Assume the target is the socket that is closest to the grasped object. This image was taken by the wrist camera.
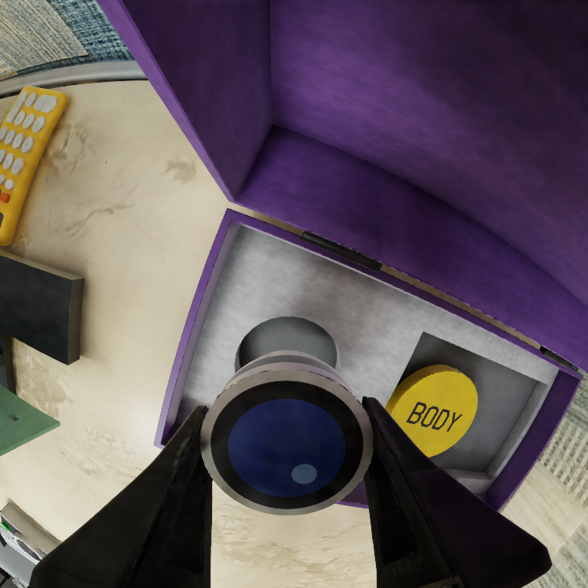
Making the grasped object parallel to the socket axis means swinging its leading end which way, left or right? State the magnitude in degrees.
0°
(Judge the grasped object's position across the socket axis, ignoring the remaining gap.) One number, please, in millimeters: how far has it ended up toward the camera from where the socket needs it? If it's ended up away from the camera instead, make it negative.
-5.2 mm
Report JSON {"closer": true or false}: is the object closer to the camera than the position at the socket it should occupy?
{"closer": false}
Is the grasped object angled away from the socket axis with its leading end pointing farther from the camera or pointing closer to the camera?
farther
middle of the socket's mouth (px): [288, 368]
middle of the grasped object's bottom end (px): [287, 402]
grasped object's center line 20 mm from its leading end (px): [287, 419]
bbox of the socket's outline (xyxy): [234, 316, 341, 414]
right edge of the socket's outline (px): [341, 368]
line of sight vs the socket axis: 22°
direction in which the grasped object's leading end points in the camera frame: [-0.01, 0.02, 1.00]
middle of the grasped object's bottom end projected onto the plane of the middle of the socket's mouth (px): [287, 377]
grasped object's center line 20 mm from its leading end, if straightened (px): [287, 426]
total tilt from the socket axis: 9°
